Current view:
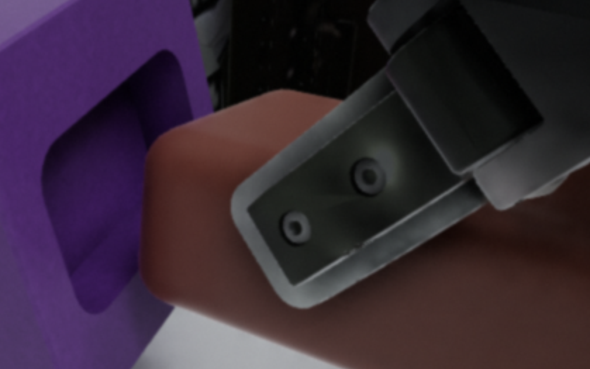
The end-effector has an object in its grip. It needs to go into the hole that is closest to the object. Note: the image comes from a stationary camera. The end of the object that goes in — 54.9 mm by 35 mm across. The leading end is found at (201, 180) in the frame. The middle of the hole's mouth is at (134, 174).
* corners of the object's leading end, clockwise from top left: (138, 141), (261, 95), (248, 210), (130, 280)
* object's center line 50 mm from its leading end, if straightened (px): (449, 186)
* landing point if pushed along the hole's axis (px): (169, 180)
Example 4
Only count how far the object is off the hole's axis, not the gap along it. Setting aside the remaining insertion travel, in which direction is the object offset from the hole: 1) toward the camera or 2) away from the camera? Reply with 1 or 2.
2
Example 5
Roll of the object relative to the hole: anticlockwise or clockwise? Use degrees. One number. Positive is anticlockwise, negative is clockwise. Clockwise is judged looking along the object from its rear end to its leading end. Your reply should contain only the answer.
-14
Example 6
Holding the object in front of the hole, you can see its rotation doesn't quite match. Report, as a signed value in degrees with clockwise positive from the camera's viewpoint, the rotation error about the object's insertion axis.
+14 degrees
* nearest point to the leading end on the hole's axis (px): (167, 175)
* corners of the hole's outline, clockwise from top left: (30, 161), (174, 37), (208, 184), (87, 332)
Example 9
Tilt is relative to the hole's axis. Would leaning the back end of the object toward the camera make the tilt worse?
Yes
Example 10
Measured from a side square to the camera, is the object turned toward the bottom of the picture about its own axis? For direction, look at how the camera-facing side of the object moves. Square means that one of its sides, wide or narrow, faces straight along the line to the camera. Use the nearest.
yes
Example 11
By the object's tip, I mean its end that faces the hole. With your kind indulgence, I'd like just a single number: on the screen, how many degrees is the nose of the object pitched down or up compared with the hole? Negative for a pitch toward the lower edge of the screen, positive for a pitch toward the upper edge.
+13°
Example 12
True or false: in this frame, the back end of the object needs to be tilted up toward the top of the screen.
True
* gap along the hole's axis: 7.6 mm
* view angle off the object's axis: 62 deg
